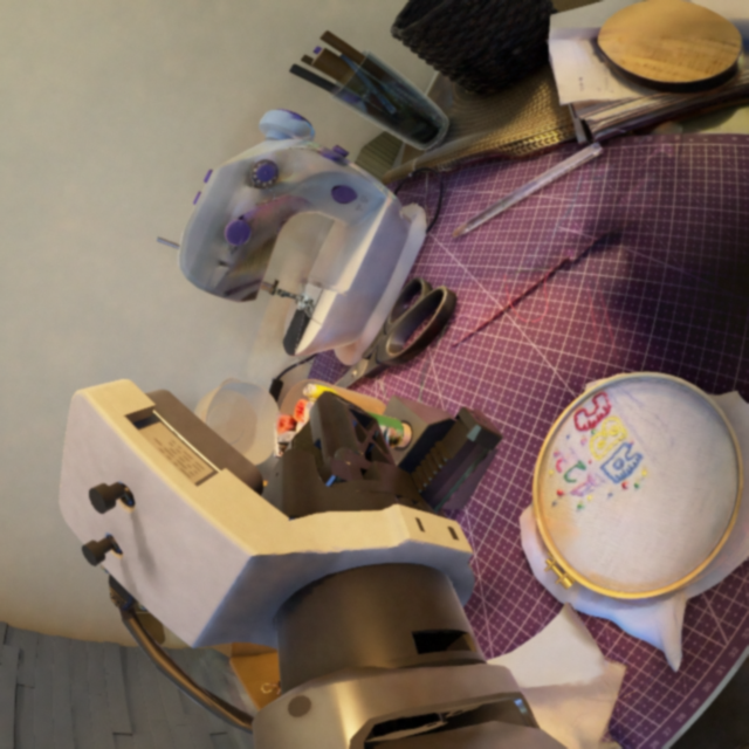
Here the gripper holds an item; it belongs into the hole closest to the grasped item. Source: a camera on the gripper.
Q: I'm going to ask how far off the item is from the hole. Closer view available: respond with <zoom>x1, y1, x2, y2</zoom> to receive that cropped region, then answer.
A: <zoom>350, 380, 470, 500</zoom>
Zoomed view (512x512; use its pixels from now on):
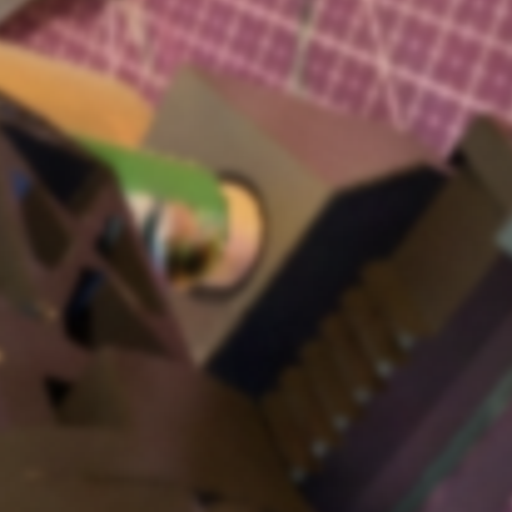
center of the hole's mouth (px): (219, 237)

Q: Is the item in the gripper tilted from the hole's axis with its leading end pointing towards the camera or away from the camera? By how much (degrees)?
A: 0°
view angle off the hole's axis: 48°
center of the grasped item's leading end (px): (226, 236)
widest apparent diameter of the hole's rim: 137 px
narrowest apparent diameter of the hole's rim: 90 px
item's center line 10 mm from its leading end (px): (169, 224)
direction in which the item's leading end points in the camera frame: [0.78, 0.25, 0.57]
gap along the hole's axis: 0 mm
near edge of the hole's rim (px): (264, 248)
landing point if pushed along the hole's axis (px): (228, 237)
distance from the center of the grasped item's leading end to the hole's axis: 2 mm
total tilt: 1°
